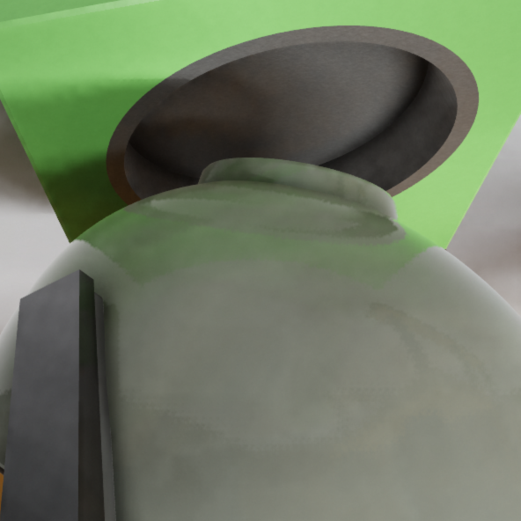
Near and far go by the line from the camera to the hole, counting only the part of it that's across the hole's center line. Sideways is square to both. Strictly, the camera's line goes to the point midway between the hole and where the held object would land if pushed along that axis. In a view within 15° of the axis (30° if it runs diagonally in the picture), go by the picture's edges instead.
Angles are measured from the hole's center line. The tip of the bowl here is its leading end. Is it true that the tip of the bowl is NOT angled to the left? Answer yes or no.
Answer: yes
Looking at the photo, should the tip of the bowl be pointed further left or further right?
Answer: It should be pointed further left.
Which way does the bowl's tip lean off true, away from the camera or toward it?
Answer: Toward
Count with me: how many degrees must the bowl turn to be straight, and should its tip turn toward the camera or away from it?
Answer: 11.1 degrees, away from the camera.
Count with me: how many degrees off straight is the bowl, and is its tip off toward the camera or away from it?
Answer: 11.1 degrees, toward the camera.
